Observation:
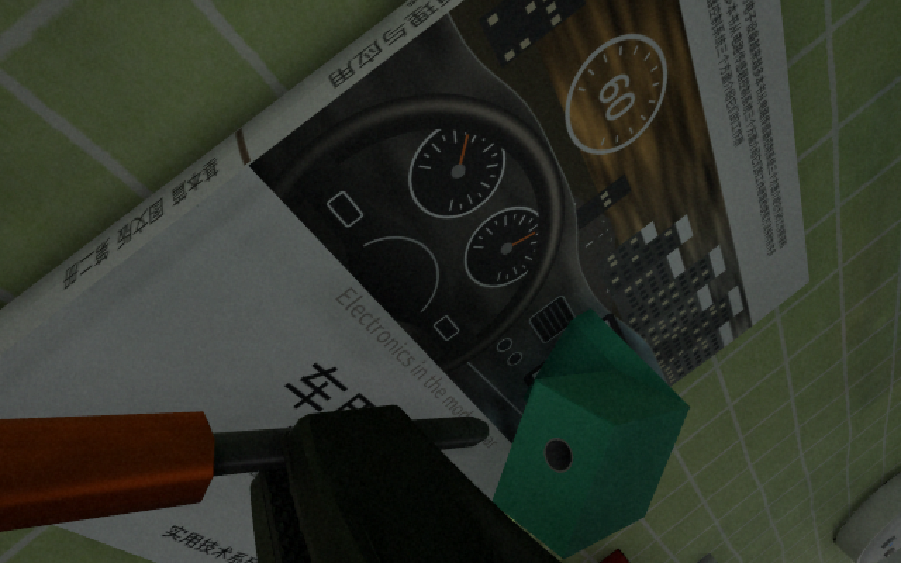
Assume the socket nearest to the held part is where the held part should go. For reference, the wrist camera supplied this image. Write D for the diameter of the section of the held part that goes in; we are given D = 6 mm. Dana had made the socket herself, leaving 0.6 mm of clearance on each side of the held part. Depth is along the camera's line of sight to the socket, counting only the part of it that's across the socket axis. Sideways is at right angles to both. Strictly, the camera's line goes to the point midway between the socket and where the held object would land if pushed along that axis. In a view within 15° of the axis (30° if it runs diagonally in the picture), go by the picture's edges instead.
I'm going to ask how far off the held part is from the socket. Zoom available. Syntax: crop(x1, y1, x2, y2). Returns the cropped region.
crop(400, 310, 600, 510)
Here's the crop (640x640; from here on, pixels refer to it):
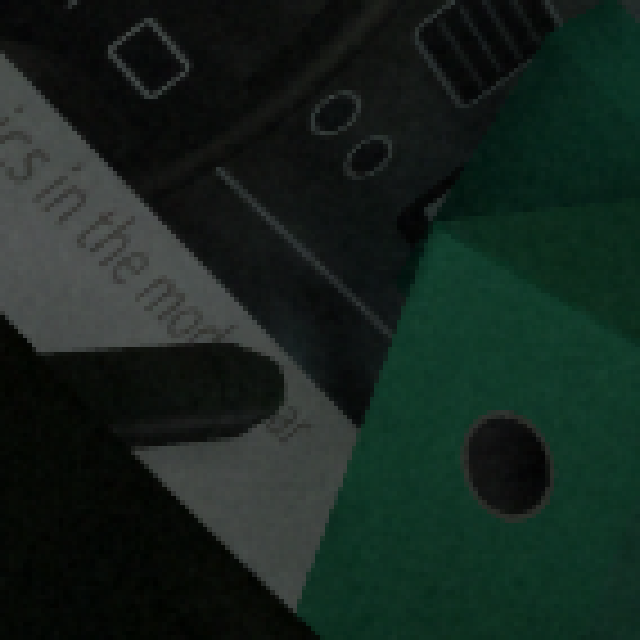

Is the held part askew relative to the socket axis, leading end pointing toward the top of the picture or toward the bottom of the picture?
Down

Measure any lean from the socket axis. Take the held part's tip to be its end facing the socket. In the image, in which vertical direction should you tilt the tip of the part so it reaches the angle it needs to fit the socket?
Up

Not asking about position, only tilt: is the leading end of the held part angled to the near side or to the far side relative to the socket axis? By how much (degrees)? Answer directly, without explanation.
Near side, 2°

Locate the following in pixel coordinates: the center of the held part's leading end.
x=262, y=386

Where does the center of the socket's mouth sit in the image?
x=507, y=465

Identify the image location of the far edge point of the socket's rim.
x=468, y=474

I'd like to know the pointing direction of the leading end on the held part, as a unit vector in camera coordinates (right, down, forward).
[0.70, 0.11, 0.71]

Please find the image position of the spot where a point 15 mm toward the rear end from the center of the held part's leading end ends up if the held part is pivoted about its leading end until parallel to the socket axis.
x=103, y=417

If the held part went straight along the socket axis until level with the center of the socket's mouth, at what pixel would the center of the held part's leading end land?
x=503, y=338

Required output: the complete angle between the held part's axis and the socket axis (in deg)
4°
